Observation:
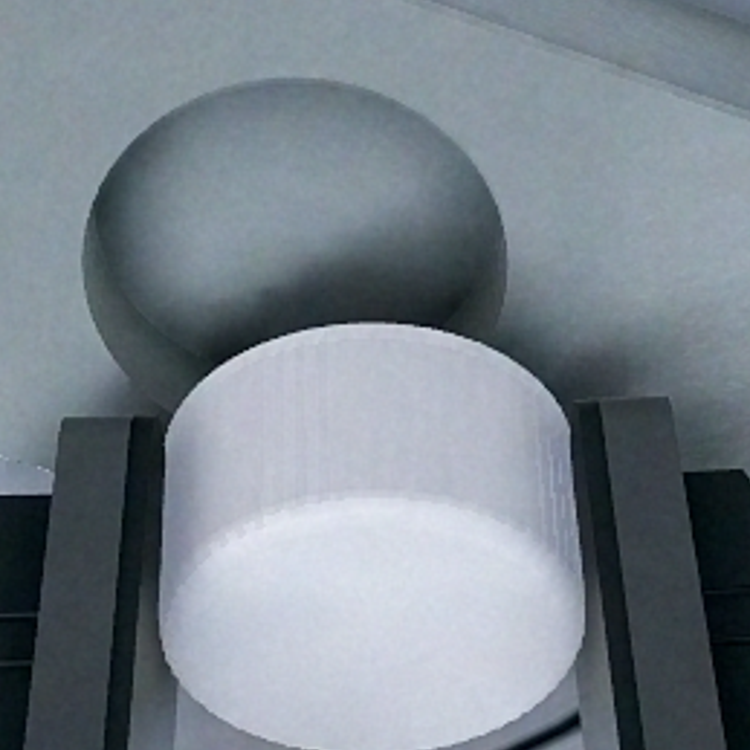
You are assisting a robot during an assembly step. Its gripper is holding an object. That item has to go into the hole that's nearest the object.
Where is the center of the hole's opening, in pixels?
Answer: (295, 273)

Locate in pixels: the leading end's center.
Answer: (368, 465)

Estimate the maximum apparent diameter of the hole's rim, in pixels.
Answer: 425 px

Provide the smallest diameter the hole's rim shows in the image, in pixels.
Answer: 368 px

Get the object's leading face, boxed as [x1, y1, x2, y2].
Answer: [163, 321, 572, 590]

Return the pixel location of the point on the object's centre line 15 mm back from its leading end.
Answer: (371, 622)

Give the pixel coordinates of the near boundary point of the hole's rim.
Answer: (292, 77)

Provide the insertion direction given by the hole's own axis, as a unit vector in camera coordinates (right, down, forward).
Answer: [-0.02, -0.58, 0.82]

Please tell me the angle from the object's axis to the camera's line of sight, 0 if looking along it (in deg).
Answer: 49 degrees

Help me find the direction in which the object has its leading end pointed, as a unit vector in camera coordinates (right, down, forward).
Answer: [-0.02, -0.76, 0.65]

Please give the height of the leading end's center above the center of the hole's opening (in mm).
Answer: 7.3 mm

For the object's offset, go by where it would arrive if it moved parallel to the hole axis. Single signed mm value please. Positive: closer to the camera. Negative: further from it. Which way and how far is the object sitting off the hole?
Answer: -12.7

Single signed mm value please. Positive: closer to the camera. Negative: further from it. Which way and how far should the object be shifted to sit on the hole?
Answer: 12.7

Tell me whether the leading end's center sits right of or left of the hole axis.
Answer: Right

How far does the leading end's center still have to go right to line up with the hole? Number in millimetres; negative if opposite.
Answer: -5.5

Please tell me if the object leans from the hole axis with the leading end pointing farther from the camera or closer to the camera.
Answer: Closer

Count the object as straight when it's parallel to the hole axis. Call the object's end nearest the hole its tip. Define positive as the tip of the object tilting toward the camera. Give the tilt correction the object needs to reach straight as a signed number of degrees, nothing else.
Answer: -14
